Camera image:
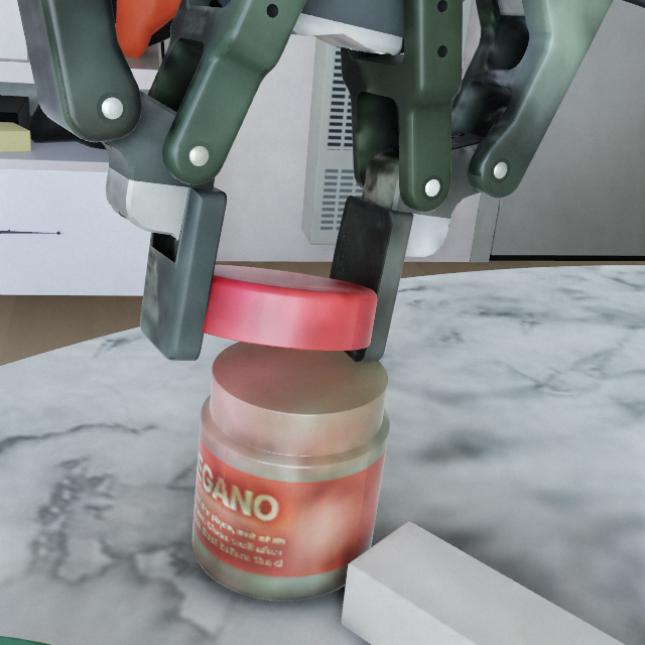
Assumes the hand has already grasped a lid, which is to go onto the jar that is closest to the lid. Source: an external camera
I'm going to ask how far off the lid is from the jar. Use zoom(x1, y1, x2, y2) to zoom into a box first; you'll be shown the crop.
zoom(100, 150, 480, 530)
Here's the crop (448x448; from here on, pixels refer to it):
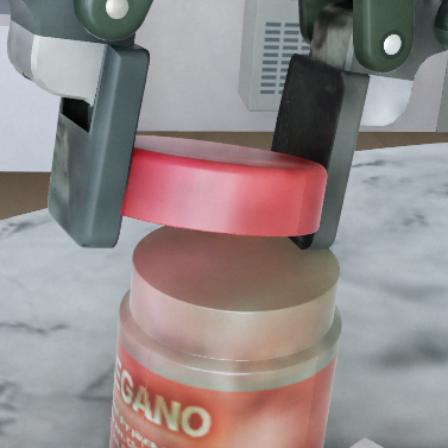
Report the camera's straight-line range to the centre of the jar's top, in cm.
20.3 cm
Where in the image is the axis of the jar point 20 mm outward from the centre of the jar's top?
(244, 165)
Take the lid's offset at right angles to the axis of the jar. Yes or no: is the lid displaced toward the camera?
No
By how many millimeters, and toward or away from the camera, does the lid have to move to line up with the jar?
0.8 mm toward the camera.
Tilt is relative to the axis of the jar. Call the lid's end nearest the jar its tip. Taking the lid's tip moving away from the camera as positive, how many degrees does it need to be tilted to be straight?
16.3°
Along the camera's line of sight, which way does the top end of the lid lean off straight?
Away from the camera
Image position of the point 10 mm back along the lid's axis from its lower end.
(212, 162)
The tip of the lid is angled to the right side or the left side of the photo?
It is angled to the left side.
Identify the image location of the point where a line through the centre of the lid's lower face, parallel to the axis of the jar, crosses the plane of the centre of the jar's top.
(203, 253)
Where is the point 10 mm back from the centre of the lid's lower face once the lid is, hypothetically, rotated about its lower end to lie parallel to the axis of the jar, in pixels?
(209, 166)
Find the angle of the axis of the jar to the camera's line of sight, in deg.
62.6°
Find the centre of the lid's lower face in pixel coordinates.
(205, 213)
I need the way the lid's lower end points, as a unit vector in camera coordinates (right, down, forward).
[-0.14, 0.98, 0.13]
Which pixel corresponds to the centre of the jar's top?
(236, 258)
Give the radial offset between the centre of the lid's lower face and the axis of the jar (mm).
6.8 mm
